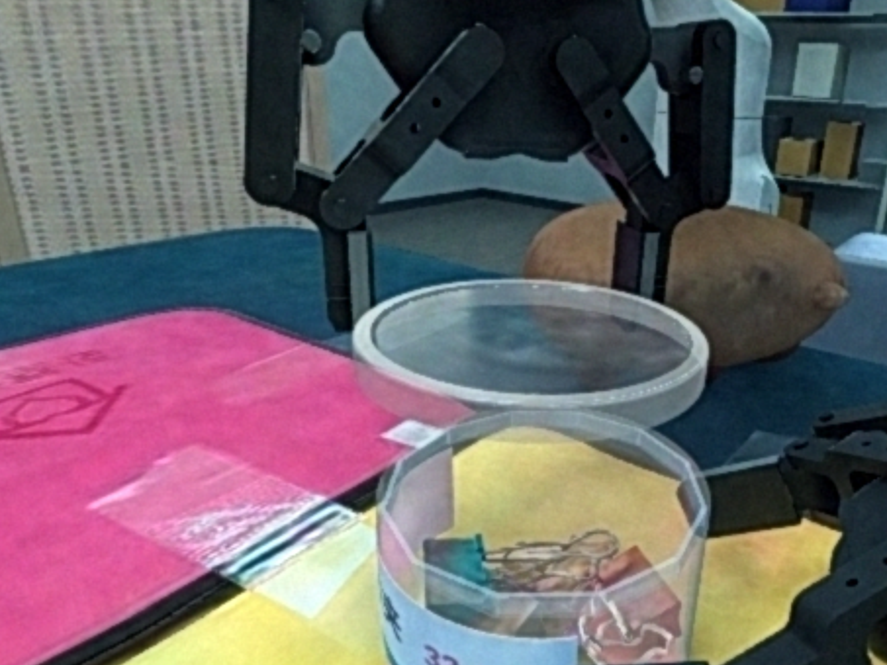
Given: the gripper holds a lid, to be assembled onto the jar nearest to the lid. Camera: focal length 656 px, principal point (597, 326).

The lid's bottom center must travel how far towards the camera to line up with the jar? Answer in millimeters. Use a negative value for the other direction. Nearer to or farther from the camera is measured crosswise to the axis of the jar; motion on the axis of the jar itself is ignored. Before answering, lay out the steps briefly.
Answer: Bottom at (534, 357), jar at (546, 483)
Gap along the axis ≈ 33.1 mm
Pushed straight on, it lands at (531, 455)
Its miss has a component of 28.2 px farther from the camera
Scale that way ≈ 1.85 px/mm
Offset = 28.2 / 1.85 = 15.2 mm
So: 15.2
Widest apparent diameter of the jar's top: 319 px
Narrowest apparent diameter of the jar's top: 187 px
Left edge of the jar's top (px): (387, 482)
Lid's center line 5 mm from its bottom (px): (534, 341)
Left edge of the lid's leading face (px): (360, 350)
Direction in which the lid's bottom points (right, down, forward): [-0.07, 0.94, 0.34]
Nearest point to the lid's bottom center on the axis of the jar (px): (550, 380)
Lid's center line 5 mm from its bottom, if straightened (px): (534, 341)
